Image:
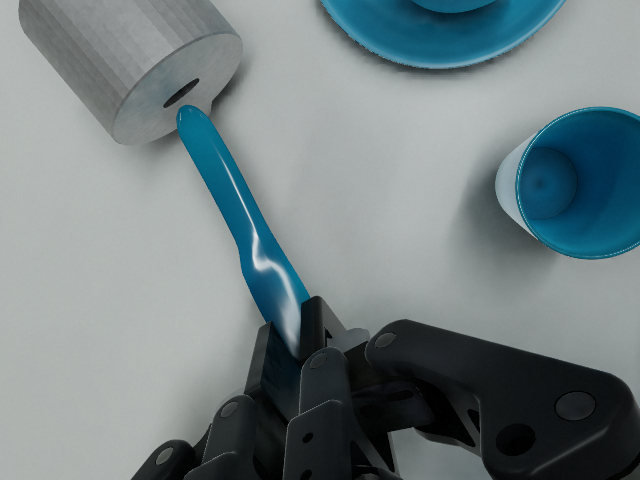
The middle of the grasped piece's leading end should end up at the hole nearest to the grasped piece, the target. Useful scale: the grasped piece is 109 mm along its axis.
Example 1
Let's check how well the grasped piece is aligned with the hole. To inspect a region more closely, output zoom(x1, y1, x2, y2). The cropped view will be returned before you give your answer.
zoom(120, 20, 320, 220)
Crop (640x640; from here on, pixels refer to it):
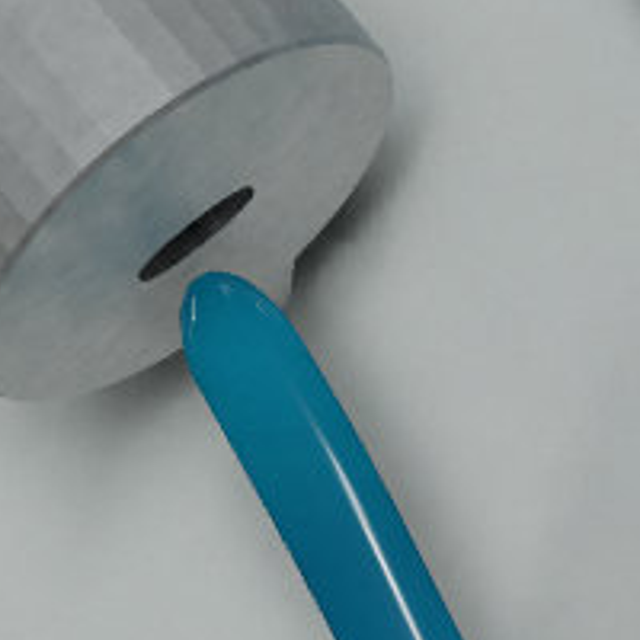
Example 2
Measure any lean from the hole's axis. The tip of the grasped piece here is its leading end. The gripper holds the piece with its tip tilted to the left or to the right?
The tip is tilted to the right.
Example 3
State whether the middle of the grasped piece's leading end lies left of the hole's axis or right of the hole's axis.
left
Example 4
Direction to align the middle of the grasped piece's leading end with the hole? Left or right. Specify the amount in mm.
right, 2.3 mm
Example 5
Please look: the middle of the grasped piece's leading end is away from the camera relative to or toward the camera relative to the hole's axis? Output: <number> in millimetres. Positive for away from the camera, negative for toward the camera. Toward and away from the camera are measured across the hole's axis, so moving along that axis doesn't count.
4.3
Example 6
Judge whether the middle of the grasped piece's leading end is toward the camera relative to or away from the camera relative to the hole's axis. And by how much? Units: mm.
away, 4.3 mm
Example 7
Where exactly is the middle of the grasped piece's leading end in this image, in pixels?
(203, 277)
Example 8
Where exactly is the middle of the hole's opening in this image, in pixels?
(196, 234)
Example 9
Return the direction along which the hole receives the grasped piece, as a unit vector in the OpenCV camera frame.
[-0.64, -0.77, -0.01]
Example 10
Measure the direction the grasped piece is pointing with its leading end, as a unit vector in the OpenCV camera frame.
[-0.47, -0.88, 0.01]
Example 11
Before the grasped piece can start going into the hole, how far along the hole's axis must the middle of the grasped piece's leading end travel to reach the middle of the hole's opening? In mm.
2.3 mm
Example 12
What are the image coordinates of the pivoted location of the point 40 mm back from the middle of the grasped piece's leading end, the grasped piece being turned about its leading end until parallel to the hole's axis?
(452, 574)
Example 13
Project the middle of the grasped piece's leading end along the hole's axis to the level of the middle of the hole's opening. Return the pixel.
(189, 260)
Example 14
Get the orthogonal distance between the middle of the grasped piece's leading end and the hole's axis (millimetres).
4.9 mm
